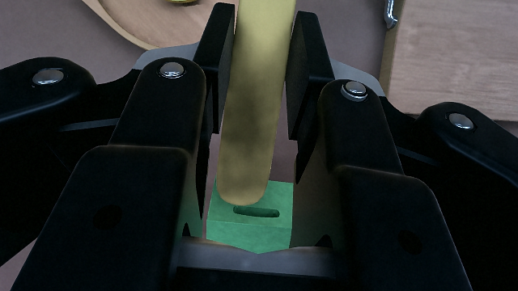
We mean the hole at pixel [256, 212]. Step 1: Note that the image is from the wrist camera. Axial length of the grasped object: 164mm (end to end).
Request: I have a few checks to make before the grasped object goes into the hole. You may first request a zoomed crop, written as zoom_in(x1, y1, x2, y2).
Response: zoom_in(150, 30, 360, 240)
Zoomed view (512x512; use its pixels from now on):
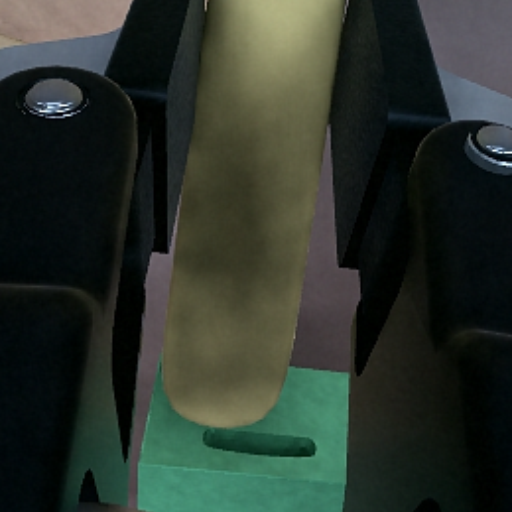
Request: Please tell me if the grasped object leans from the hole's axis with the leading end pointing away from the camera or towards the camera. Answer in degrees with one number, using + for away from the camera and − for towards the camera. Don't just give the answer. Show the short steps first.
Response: Leading end at (216, 423)
50 mm back along its center line: (248, 213)
If it were straight, that would be at (247, 231)
The difference has a component of 18.8 px away from the camera
At about 3.68 px/mm, that's 18.8 / 3.68 = 5.1 mm
Its rear end leans asin(5.1 / 50) = 6° that way, so its leading end points towards the camera
Answer: -6
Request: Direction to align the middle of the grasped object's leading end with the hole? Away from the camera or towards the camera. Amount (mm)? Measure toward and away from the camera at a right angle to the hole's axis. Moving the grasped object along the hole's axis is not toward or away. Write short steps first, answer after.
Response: Leading end at (216, 423), hole at (259, 443)
Gap along the axis ≈ 8.9 mm
Pushed straight in, it lands at (212, 448)
Its miss has a component of 13.6 px towards the camera
Scale that way ≈ 3.91 px/mm
Offset = 13.6 / 3.91 = 3.5 mm
Answer: 3.5 mm away
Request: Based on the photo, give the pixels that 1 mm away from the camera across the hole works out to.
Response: 3.8
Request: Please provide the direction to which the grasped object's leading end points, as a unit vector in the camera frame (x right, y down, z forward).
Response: [-0.15, 0.81, 0.57]
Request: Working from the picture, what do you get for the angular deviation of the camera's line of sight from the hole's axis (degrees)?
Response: 35
